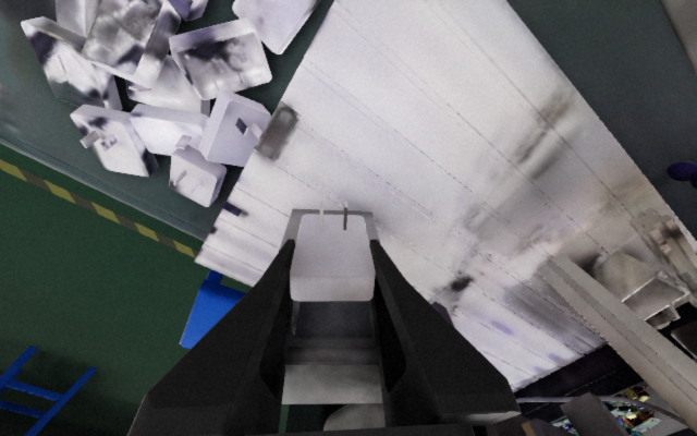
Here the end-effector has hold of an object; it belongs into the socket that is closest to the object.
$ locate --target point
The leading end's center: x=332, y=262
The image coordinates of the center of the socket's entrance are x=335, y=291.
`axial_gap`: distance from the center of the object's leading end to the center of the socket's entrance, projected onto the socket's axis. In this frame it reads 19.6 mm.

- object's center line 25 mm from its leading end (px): x=333, y=222
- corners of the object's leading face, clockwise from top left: x=302, y=233, x=362, y=234, x=374, y=302, x=289, y=302
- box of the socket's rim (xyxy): [290, 257, 378, 338]
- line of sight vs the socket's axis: 43°
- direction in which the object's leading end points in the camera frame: [-0.06, 0.86, 0.51]
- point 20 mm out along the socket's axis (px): x=337, y=264
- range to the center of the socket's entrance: 14.9 cm
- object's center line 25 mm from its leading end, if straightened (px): x=334, y=222
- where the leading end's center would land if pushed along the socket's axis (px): x=331, y=288
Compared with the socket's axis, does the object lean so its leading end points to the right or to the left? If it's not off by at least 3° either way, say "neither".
neither
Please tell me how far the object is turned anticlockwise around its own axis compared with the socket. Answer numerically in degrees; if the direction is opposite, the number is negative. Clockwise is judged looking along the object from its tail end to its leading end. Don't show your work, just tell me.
1
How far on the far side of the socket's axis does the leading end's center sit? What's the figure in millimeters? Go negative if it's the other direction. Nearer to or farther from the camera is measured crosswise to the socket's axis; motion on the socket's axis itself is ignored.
2.2
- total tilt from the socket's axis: 1°
